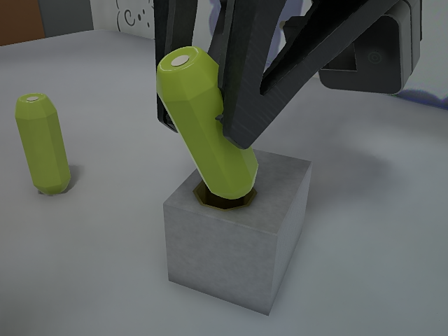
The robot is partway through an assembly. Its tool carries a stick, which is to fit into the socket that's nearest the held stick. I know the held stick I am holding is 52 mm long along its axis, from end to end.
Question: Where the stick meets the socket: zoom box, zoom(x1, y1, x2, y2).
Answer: zoom(110, 30, 370, 290)
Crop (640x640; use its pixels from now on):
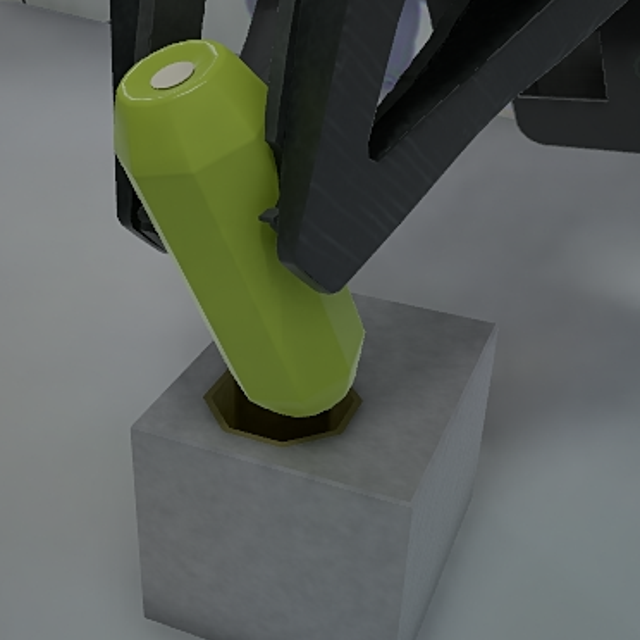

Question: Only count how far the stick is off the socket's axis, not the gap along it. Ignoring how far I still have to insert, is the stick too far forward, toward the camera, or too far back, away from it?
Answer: It's too far forward.

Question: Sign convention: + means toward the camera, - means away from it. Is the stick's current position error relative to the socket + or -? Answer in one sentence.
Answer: The error is +.

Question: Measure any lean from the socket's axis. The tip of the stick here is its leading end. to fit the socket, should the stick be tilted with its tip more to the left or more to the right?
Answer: left

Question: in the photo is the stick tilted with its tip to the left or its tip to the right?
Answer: right

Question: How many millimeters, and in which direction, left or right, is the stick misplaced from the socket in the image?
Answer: 4 mm, right

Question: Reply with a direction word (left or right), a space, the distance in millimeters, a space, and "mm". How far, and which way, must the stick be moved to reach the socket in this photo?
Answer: left 4 mm

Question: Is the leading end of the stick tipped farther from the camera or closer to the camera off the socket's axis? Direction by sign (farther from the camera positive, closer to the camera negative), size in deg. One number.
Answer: 13
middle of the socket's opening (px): (282, 398)
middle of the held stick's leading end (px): (311, 383)
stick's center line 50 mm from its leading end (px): (177, 87)
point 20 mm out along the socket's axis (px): (285, 280)
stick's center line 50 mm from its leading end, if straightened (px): (326, 30)
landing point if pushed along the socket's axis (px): (309, 412)
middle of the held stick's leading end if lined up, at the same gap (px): (283, 370)
